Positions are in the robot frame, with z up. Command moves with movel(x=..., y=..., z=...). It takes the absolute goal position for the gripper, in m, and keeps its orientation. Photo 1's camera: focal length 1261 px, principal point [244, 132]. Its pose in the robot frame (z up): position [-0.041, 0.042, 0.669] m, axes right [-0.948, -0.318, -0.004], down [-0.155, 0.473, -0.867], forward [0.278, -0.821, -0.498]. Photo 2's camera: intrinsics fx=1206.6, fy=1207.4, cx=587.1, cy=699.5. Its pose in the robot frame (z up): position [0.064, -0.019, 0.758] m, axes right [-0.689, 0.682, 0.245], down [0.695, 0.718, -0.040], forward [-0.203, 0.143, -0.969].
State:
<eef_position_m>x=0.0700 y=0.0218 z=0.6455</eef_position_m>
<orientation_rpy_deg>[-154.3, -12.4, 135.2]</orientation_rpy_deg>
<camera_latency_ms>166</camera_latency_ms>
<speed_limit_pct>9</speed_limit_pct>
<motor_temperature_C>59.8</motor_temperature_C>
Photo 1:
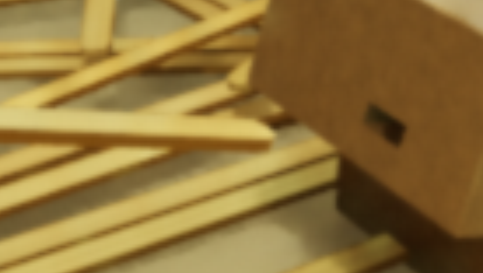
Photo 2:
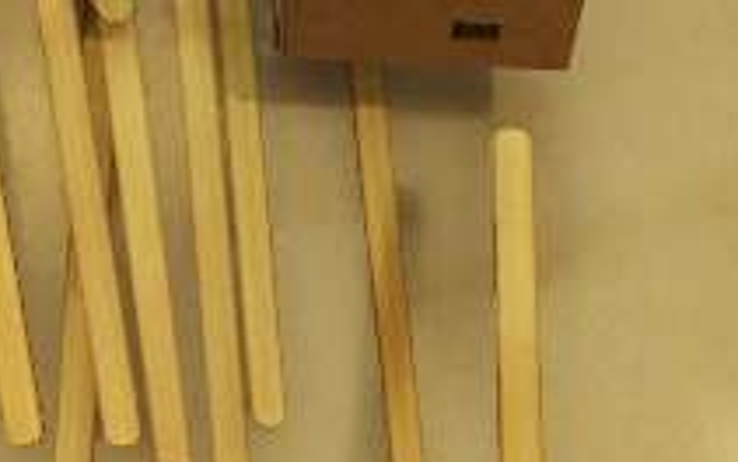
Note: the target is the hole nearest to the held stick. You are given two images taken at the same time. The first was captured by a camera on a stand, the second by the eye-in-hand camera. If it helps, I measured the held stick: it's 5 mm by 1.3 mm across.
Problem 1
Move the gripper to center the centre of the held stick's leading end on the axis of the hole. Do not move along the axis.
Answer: movel(x=0.0719, y=0.0202, z=0.6456)
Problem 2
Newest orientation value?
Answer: [-154.3, -12.4, 135.2]
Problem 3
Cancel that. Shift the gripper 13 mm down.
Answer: movel(x=0.0700, y=0.0218, z=0.6325)
